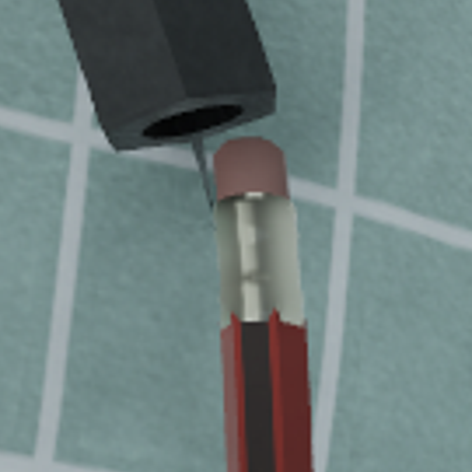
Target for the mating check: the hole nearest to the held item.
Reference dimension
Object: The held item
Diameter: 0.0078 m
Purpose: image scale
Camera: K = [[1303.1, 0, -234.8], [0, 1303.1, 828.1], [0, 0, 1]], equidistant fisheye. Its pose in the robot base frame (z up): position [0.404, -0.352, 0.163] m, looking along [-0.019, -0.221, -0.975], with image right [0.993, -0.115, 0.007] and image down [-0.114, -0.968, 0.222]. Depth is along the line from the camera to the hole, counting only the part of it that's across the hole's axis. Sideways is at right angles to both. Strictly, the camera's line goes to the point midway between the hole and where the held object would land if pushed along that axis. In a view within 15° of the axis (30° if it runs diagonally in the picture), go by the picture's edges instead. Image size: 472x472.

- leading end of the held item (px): (248, 147)
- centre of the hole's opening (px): (192, 122)
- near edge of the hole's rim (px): (187, 110)
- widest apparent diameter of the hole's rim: 105 px
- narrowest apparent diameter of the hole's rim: 23 px
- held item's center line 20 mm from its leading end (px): (264, 352)
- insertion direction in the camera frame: [-0.27, -0.94, -0.22]
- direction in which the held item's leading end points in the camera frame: [-0.01, -0.99, -0.12]
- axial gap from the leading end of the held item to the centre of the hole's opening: 3.6 mm
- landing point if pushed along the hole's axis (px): (236, 111)
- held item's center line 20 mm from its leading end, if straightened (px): (307, 354)
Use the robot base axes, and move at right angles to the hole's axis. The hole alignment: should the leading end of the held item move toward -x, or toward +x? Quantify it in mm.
4.0 mm -x
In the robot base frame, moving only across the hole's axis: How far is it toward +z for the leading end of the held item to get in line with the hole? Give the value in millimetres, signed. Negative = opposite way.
-1.5
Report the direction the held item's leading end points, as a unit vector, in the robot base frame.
[0.11, 0.99, -0.10]
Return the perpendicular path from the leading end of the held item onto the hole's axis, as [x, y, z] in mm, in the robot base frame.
[-4.0, -0.6, -1.5]
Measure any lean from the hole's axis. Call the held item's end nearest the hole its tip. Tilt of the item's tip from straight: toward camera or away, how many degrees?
Away, 12°
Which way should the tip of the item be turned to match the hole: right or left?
Left
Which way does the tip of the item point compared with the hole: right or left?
Right
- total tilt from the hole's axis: 16 deg
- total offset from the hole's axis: 4.3 mm
